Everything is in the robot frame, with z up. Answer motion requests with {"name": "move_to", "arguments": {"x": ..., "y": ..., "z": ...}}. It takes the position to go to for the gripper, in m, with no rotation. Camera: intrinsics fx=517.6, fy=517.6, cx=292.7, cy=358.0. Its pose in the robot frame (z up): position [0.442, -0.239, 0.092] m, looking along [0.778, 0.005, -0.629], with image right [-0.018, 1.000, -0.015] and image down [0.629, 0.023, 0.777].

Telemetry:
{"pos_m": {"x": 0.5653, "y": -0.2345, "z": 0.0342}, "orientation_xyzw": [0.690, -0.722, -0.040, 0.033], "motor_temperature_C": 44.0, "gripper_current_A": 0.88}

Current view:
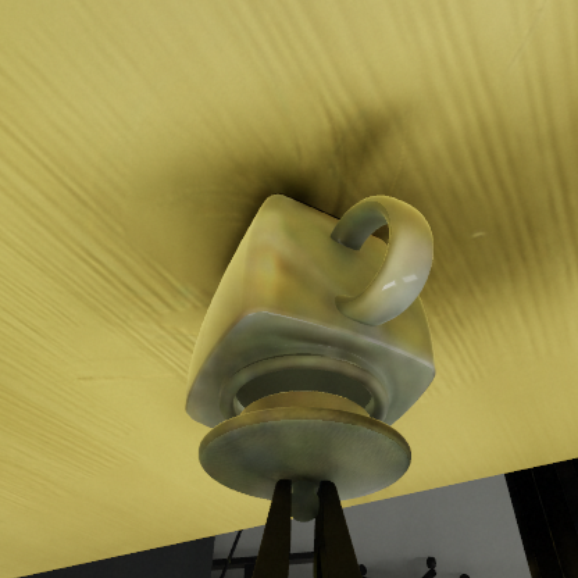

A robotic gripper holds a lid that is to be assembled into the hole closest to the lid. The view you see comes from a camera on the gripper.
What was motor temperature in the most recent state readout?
44.0 C
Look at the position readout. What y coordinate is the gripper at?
-0.2345
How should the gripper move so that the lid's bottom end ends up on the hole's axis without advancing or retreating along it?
{"name": "move_to", "arguments": {"x": 0.5671, "y": -0.2349, "z": 0.0342}}
